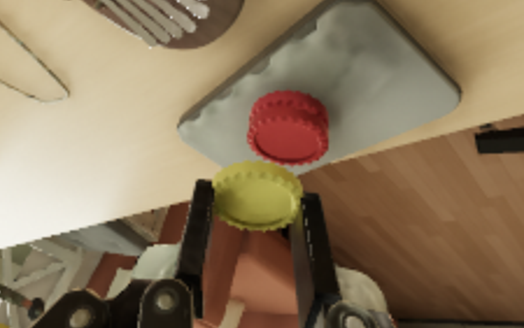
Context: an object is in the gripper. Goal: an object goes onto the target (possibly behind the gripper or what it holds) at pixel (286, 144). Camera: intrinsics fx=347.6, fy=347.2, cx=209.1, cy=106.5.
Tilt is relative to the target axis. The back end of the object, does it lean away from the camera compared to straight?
No

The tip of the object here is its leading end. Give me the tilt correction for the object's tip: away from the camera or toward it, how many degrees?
Toward the camera, 9.2°

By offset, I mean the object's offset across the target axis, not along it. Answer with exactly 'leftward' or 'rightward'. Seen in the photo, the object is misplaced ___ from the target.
leftward

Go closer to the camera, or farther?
Farther.

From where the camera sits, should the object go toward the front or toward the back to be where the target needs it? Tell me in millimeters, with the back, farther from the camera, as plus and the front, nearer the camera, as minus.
+4 mm

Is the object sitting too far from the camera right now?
No

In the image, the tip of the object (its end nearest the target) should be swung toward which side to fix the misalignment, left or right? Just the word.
right

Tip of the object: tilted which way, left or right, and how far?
6.3° to the left
